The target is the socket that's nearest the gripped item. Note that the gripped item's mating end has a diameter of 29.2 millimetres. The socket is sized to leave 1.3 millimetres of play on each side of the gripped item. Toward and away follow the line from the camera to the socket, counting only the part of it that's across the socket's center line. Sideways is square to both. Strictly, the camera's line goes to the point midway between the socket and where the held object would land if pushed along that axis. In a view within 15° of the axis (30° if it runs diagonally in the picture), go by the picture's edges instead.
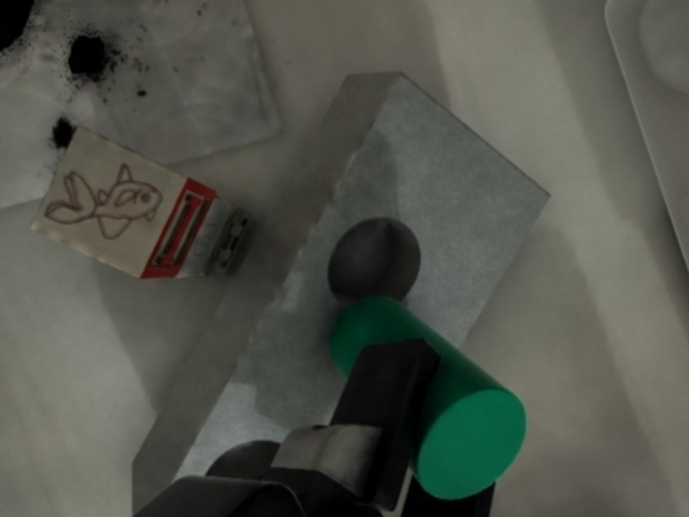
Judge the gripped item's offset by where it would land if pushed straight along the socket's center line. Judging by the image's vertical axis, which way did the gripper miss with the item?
Down

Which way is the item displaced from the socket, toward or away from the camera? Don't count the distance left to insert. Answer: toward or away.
away
